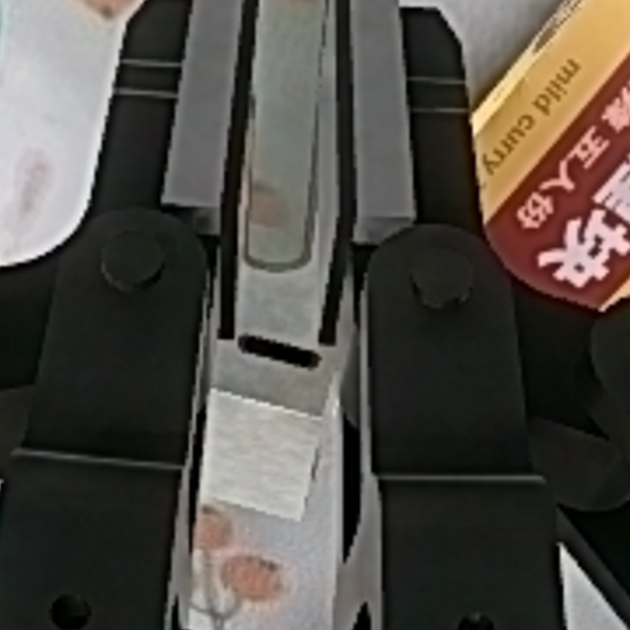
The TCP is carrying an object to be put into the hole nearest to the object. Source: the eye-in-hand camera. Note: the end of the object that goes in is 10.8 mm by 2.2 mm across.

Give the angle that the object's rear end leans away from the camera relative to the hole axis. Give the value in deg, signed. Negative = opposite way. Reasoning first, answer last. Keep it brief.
If it were straight, the object would be seen about 33° from end-on
It's seen about 31° from end-on
Its rear end leans 33 - 31 = 2° nearer to the camera, so its leading end points further from the camera
Answer: -2

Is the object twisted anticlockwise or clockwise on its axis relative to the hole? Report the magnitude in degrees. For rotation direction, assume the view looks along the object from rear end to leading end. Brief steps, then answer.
Across its leading end, its midline runs from [248, 268] to [299, 271]
Matched to the hole, that would run from [249, 263] to [299, 276]
So it's rolled about 13° anticlockwise
Answer: anticlockwise, 13°

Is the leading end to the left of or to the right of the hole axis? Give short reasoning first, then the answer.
Leading end at [274, 269], hole at [278, 351]
Gap along the axis ≈ 22.3 mm
Pushed straight in, it lands at [267, 340]
Its miss has a component of 12.1 px to the left
Scale that way ≈ 5.97 px/mm
Offset = 12.1 / 5.97 = 2.0 mm
Answer: left

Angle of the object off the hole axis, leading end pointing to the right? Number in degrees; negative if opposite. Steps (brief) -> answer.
Leading end at [274, 269]
50 mm back along its center line: [290, 44]
If it were straight, that would be at [294, 36]
The difference has a component of 3.0 px to the left
At about 8.65 px/mm, that's 3.0 / 8.65 = 0.3 mm
Its rear end leans asin(0.3 / 50) = 0° that way
Answer: 0

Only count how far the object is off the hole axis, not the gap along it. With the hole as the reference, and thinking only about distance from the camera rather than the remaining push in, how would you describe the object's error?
Further from the camera than the target

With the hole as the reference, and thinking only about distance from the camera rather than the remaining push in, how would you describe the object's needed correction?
Closer to the camera

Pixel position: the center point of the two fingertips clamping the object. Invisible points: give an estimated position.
[292, 55]

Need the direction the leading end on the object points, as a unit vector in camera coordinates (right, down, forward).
[-0.02, 0.62, 0.79]
